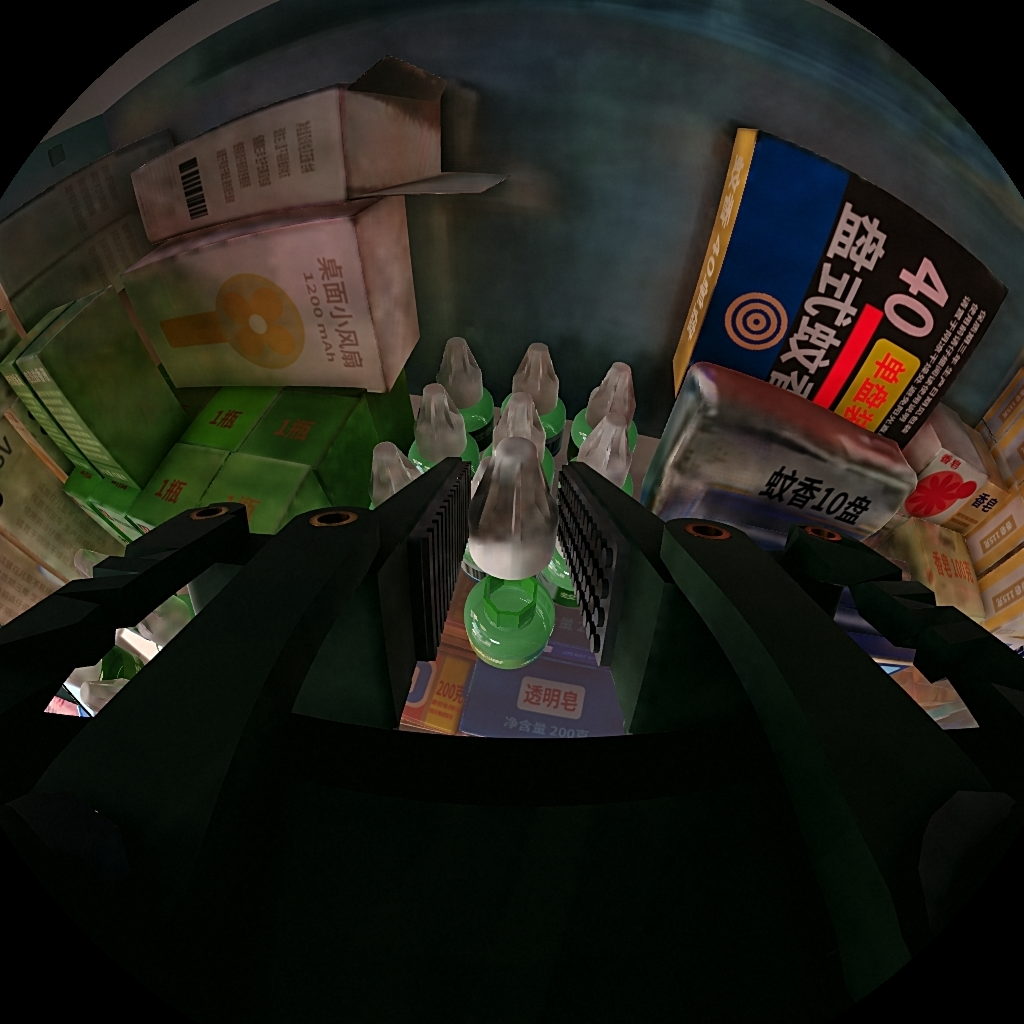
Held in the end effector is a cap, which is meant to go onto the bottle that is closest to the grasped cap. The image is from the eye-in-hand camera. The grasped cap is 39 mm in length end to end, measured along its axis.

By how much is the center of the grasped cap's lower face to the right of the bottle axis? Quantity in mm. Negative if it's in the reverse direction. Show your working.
Leading end at (511, 543), bottle at (510, 590)
Gap along the axis ≈ 32.6 mm
Pushed straight on, it lands at (510, 584)
Its miss has a component of 0.9 px to the left
Scale that way ≈ 2.62 px/mm
Offset = 0.9 / 2.62 = 0.3 mm
Answer: -0.3
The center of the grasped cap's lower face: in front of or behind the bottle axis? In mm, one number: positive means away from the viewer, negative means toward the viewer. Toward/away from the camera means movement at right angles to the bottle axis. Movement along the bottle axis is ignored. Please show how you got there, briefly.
Leading end at (511, 543), bottle at (510, 590)
Gap along the axis ≈ 32.6 mm
Pushed straight on, it lands at (510, 584)
Its miss has a component of 5.2 px away from the viewer
Scale that way ≈ 2.41 px/mm
Offset = 5.2 / 2.41 = 2.2 mm
Answer: 2.2
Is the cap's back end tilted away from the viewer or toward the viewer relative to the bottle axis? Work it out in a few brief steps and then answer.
If it were straight, the cap would be seen about 29° from end-on
It's seen about 37° from end-on
Its back end leans 37 - 29 = 8° away from the viewer, so its leading end points toward the viewer
Answer: away
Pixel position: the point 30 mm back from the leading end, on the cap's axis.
(515, 473)
